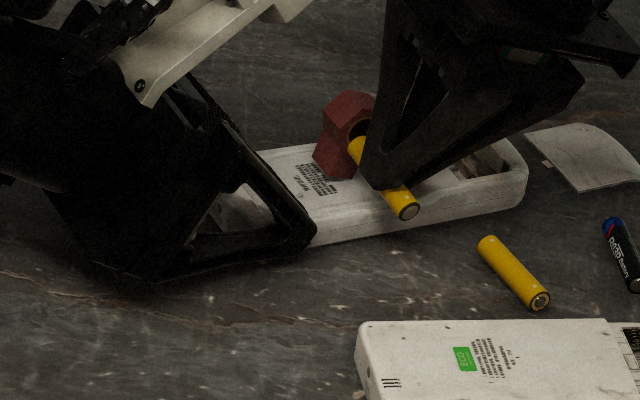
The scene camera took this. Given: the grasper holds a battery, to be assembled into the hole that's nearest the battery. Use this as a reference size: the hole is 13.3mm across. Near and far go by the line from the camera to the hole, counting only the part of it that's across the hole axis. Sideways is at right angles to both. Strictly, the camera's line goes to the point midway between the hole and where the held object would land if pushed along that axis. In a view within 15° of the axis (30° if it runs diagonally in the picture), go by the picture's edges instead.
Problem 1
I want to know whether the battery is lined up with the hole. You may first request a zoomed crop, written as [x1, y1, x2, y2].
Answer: [290, 110, 390, 210]
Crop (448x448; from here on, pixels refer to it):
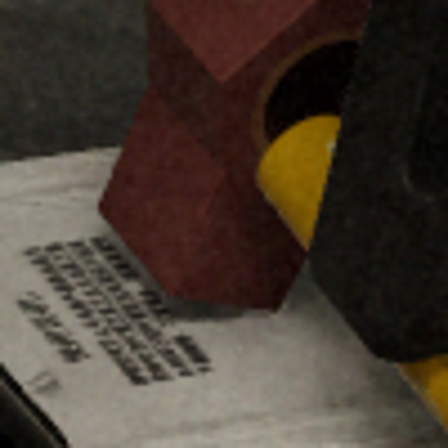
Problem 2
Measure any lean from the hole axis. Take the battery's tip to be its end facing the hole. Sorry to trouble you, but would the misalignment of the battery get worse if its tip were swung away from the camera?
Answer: No
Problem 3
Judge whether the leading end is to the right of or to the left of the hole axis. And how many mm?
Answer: left, 4.9 mm
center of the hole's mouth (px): (327, 101)
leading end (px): (295, 146)
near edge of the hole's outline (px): (293, 63)
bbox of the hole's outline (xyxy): [264, 40, 390, 162]
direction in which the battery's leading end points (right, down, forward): [-0.50, -0.67, 0.55]
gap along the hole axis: 3.1 mm
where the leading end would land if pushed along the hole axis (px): (280, 128)
